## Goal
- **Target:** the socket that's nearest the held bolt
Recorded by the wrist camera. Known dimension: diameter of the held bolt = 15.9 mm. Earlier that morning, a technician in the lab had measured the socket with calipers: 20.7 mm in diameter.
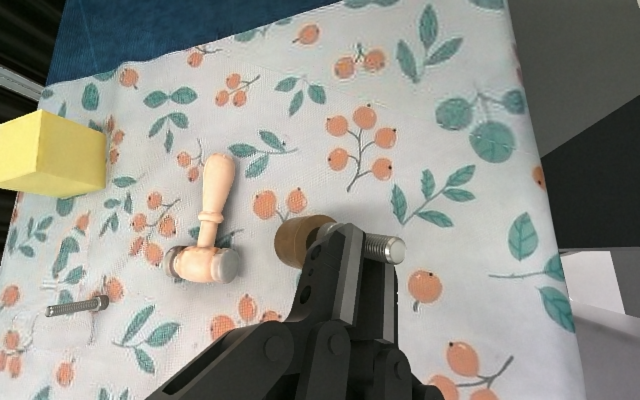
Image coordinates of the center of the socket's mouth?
[321, 243]
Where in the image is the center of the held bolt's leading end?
[329, 237]
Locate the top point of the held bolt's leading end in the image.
[330, 222]
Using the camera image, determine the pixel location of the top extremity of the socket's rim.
[322, 226]
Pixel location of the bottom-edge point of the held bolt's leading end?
[328, 253]
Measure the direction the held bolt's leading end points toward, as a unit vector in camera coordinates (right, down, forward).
[-0.44, 0.04, 0.90]
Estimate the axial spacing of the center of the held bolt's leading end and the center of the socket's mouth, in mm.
23.9 mm
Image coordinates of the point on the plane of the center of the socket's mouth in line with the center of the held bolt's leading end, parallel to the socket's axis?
[308, 237]
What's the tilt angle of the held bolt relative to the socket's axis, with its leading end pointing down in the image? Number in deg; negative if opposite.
-4
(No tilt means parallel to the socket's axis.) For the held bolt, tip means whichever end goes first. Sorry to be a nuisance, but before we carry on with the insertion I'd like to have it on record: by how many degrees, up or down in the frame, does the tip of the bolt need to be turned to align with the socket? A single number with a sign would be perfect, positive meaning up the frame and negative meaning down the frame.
-4°
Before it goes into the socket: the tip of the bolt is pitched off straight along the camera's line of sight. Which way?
Away from the lens
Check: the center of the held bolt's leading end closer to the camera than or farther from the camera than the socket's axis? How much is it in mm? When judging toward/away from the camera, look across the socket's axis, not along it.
closer, 8.8 mm
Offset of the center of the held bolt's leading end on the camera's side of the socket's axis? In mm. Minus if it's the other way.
8.8
